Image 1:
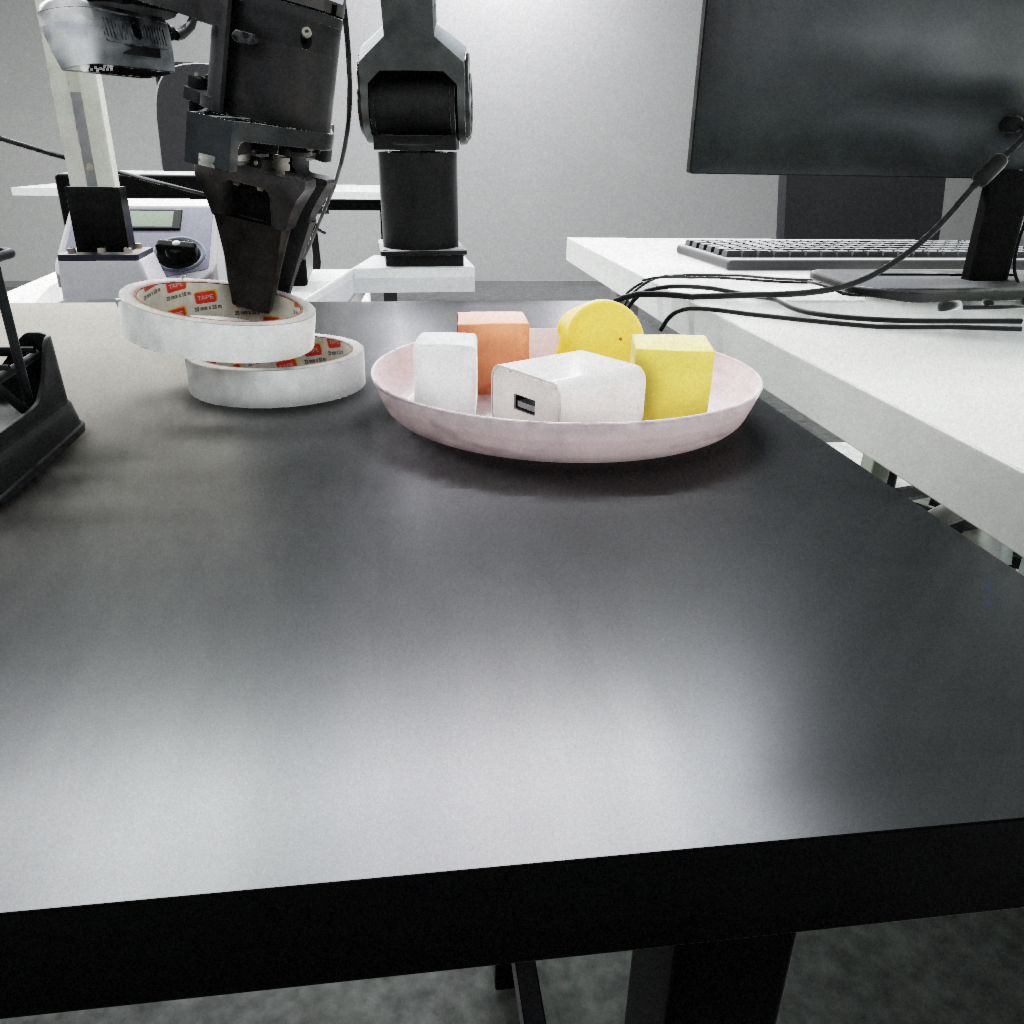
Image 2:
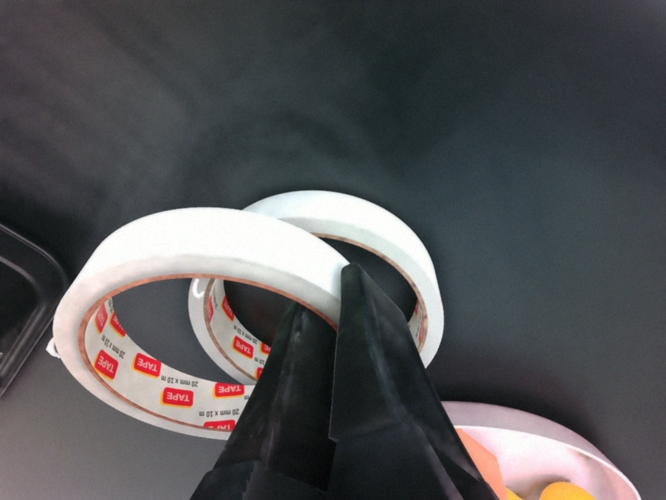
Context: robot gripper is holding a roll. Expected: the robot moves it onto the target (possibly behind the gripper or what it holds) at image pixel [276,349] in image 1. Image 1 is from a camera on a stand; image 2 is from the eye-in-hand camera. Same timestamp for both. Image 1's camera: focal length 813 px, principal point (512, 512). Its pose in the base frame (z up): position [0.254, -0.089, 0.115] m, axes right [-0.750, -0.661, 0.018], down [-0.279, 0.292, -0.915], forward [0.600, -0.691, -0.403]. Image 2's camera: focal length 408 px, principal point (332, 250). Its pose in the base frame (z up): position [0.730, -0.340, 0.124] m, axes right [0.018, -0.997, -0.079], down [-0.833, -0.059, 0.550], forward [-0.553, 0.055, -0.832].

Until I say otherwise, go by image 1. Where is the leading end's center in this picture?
(220, 335)
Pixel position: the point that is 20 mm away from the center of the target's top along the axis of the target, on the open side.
(272, 310)
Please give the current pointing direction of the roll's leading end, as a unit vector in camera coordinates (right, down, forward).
[-0.16, 0.89, 0.42]
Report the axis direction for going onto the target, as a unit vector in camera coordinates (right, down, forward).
[-0.02, 0.91, 0.40]
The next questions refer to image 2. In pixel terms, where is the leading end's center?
(234, 322)
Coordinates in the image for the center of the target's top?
(313, 328)
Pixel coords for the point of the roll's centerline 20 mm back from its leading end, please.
(220, 376)
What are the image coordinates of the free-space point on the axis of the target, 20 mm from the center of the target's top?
(306, 373)
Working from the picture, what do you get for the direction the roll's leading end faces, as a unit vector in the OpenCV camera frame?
[0.01, -0.65, 0.76]
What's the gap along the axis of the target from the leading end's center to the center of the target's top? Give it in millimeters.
9.3 mm
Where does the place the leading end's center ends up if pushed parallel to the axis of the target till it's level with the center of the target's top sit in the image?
(241, 303)
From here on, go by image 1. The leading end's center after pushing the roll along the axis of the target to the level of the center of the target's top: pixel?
(223, 354)
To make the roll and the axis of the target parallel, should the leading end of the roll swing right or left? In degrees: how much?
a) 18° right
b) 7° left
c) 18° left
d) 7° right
d
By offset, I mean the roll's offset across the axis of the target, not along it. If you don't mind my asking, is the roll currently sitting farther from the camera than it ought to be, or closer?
closer
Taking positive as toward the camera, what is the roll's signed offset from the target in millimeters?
+4.8 mm
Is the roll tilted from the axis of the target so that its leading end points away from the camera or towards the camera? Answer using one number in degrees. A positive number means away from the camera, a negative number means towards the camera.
4
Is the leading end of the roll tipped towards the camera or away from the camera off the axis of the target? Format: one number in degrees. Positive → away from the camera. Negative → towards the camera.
4
